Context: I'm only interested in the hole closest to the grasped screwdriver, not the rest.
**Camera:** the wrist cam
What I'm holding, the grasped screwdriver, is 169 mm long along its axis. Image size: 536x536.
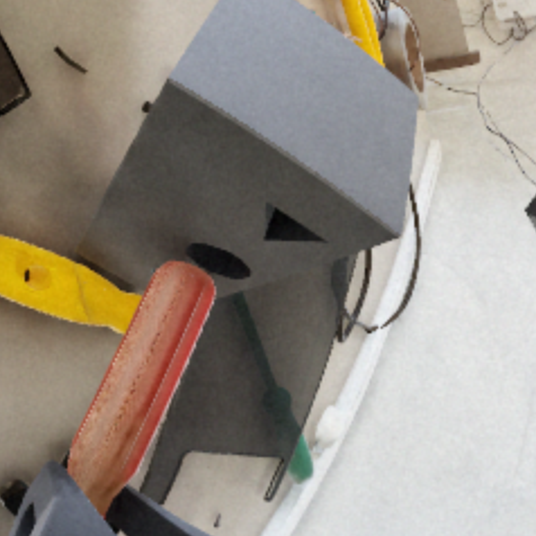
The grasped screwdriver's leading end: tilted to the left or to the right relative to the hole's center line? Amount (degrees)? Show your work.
Leading end at (192, 267)
50 mm back along its center line: (115, 434)
If it were straight, that would be at (113, 433)
The difference has a component of 2.5 px to the right
At about 3.91 px/mm, that's 2.5 / 3.91 = 0.6 mm
Its rear end leans asin(0.6 / 50) = 1° that way, so its leading end points to the left
Answer: Left, 1°
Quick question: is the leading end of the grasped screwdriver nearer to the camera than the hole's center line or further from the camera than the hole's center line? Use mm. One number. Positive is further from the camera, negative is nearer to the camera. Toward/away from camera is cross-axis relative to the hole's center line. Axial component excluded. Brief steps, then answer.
Leading end at (192, 267), hole at (217, 262)
Gap along the axis ≈ 3.7 mm
Pushed straight in, it lands at (197, 256)
Its miss has a component of 3.3 px further from the camera
Scale that way ≈ 1.31 px/mm
Offset = 3.3 / 1.31 = 2.5 mm
Answer: 2.5
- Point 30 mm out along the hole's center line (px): (173, 361)
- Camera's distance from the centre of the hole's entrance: 12.1 cm
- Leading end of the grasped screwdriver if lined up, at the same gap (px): (212, 273)
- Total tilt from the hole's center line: 1°
